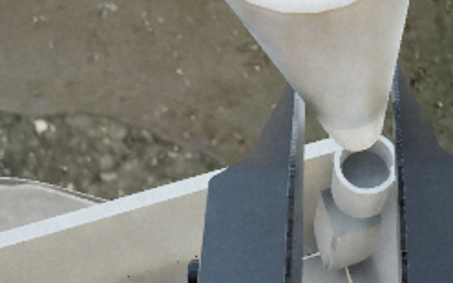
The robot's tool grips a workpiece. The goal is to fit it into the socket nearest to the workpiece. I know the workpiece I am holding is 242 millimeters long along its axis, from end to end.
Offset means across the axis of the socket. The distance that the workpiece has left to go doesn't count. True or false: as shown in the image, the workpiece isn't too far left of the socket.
False
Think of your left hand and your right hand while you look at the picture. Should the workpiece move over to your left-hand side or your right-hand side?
It should move over to the right-hand side.
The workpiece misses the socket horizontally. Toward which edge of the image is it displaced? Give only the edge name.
left
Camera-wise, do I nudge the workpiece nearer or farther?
nearer
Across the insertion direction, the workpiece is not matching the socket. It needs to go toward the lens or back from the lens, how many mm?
Toward the lens, 4.1 mm.
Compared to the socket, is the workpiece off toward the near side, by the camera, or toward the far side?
Toward the far side, 4.1 mm.
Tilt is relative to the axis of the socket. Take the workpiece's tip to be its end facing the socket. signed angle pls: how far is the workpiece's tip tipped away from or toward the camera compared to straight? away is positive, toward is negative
+14°
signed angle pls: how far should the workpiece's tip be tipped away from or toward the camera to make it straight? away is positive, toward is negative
-14°
